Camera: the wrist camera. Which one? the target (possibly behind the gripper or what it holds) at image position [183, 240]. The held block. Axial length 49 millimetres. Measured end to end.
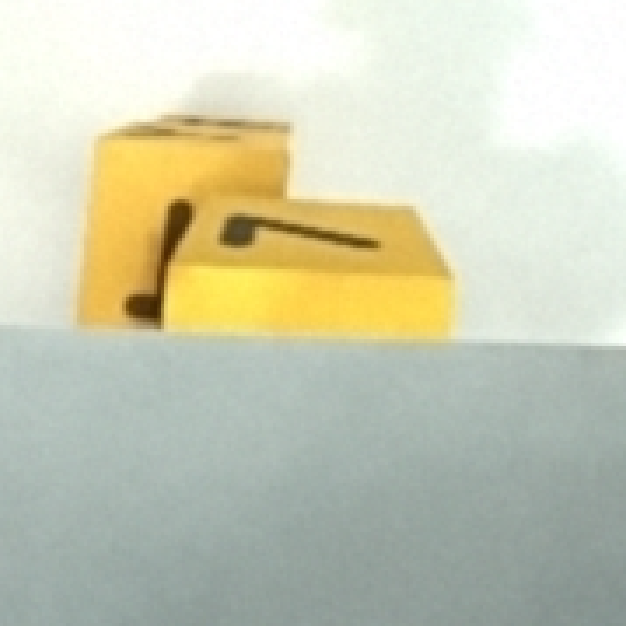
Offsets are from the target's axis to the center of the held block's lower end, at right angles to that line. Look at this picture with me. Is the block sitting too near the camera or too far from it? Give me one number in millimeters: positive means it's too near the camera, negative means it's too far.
-4 mm
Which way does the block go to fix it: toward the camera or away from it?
Toward the camera, 4 mm.
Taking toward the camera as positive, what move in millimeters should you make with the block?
4 mm
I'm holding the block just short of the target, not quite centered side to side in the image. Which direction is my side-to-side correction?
Leftward.
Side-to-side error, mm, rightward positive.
32 mm
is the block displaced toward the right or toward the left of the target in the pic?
toward the right
